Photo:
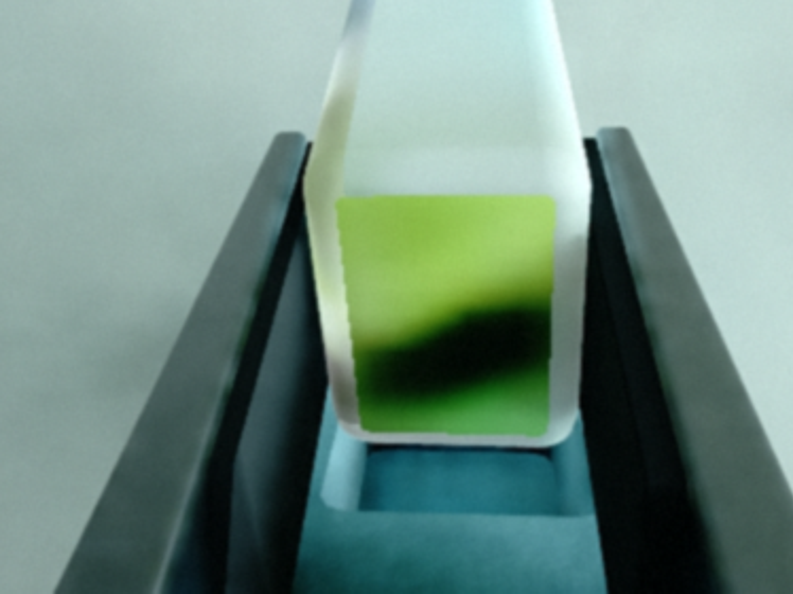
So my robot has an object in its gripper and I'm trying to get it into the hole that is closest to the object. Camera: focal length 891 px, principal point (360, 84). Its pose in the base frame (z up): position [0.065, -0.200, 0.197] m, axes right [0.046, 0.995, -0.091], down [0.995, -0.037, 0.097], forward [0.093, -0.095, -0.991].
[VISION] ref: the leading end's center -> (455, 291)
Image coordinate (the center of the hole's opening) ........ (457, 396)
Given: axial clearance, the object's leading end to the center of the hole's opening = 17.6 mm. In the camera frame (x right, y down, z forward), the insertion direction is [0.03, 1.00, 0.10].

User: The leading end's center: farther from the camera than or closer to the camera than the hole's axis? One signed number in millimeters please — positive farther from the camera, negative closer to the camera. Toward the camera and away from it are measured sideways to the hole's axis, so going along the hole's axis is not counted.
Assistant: -1.9
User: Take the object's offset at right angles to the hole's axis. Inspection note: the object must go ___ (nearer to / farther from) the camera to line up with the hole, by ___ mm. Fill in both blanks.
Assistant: Farther from, 1.9 mm
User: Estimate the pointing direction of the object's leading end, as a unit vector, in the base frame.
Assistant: [0.92, 0.00, -0.40]
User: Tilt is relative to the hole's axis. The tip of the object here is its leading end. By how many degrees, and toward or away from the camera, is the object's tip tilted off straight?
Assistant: 23 degrees, away from the camera.
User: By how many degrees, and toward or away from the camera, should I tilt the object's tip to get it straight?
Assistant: 23 degrees, toward the camera.
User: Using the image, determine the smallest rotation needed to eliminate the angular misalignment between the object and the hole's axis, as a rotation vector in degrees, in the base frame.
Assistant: [0, -23, -1]
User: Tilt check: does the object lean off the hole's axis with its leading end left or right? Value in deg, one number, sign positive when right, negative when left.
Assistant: 1
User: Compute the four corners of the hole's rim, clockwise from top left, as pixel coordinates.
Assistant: (364, 321), (548, 323), (609, 518), (316, 509)
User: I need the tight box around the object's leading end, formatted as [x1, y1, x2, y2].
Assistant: [344, 180, 566, 454]
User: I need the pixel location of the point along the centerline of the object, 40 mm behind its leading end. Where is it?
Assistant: (447, 59)
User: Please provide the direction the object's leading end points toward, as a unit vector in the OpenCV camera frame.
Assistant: [0.08, 0.87, 0.48]
